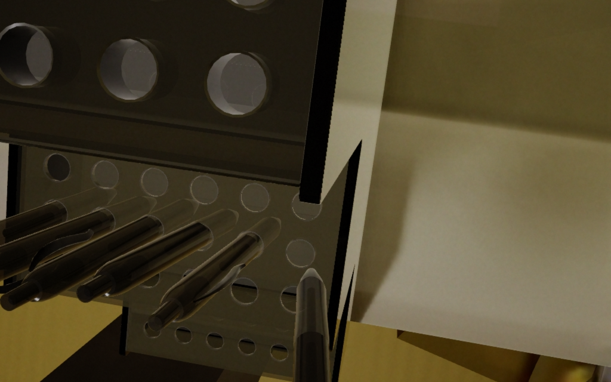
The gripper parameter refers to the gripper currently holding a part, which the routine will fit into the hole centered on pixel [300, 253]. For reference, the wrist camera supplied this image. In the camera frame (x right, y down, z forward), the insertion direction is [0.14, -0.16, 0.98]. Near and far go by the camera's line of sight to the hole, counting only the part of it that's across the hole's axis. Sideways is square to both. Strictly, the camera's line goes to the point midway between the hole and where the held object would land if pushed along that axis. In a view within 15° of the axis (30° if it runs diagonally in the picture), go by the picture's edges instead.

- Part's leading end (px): [311, 271]
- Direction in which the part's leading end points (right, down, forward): [0.01, -0.30, 0.95]
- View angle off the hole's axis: 17°
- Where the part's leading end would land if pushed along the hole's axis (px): [313, 266]

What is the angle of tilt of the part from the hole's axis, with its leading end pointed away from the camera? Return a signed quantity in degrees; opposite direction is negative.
-4

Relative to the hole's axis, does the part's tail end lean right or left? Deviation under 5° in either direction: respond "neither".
Right

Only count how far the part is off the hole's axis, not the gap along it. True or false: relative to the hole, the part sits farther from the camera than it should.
True

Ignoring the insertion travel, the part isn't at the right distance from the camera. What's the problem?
It's too far from the camera.
